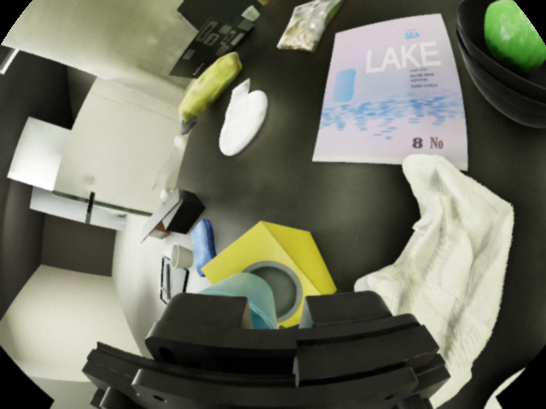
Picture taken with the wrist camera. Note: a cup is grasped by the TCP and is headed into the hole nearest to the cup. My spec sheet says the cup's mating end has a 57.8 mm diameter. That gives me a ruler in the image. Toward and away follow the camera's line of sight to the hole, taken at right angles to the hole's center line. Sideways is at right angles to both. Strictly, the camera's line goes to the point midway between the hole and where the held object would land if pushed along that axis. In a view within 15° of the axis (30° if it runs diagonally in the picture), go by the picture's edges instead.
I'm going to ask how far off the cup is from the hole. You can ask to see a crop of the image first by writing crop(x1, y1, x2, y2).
crop(150, 160, 330, 340)
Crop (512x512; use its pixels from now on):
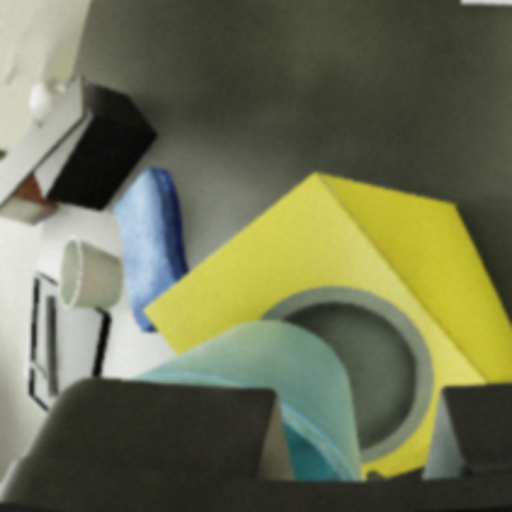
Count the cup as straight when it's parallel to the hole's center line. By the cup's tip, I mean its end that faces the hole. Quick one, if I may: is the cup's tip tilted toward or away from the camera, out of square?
Toward
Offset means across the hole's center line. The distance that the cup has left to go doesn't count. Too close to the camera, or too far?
Too far.
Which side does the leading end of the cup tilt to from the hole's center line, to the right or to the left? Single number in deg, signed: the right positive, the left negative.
0
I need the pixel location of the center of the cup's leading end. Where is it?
[273, 390]
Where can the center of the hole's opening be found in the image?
[335, 381]
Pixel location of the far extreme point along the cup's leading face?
[250, 449]
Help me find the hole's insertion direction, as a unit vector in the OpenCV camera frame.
[0.05, 0.10, 0.99]
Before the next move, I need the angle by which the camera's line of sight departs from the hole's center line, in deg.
18°
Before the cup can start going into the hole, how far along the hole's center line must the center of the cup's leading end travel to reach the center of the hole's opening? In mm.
Can't tell exactly from this far: probably 0 to 10 mm. A closer look would settle it.
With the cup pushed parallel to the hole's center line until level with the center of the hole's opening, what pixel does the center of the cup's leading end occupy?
[275, 388]
